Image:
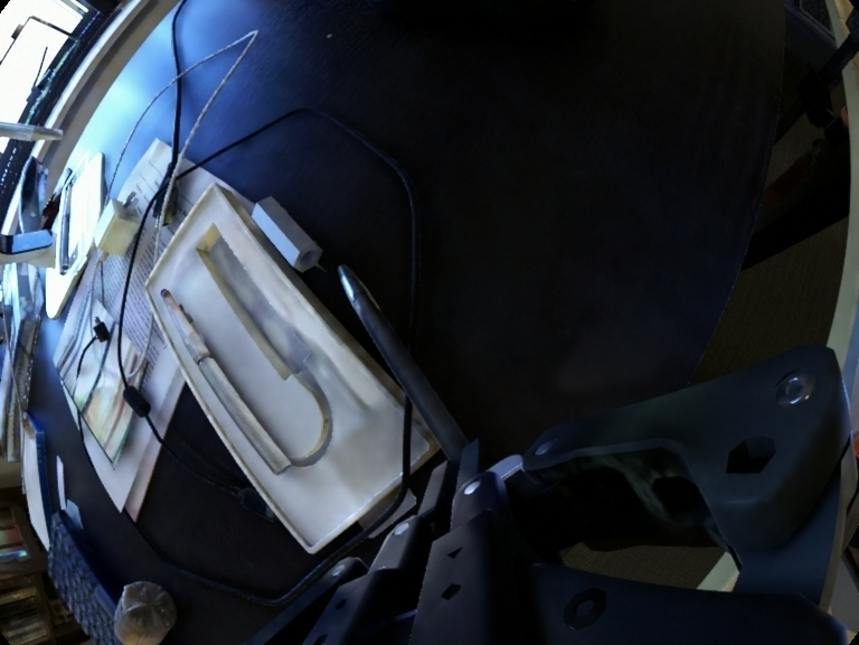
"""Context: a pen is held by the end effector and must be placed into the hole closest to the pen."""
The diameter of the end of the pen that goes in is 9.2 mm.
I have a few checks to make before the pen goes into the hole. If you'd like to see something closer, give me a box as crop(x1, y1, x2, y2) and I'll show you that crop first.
crop(270, 190, 390, 310)
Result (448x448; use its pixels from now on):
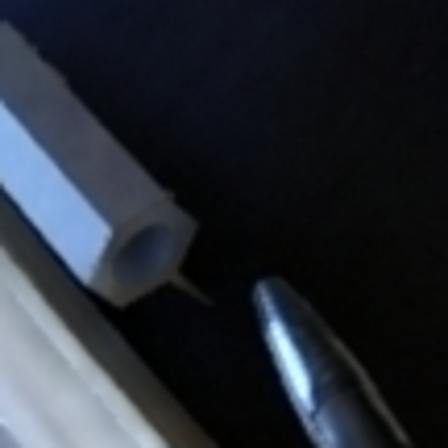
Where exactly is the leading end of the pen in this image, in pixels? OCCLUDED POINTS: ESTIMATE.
(268, 289)
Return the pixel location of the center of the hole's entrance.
(144, 255)
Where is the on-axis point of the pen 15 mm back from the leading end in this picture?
(320, 375)
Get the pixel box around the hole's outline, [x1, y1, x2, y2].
[111, 223, 175, 286]
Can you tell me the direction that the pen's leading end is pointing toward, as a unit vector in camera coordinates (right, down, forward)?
[-0.53, -0.74, 0.41]
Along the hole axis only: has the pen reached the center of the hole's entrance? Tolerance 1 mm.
no
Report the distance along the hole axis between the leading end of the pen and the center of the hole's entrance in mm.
16 mm
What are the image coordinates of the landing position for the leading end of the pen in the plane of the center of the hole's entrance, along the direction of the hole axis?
(195, 211)
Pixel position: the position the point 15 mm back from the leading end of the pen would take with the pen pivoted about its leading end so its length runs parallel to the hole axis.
(344, 368)
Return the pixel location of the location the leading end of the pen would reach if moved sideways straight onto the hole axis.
(215, 334)
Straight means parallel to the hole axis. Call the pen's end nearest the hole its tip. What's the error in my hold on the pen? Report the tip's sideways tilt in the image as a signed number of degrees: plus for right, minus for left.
10°
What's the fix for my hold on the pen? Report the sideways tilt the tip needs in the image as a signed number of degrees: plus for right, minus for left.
-10°
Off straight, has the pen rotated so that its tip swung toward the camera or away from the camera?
Away from the camera
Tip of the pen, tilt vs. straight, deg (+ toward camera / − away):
-9°
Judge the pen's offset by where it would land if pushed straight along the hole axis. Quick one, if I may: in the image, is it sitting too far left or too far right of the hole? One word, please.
right
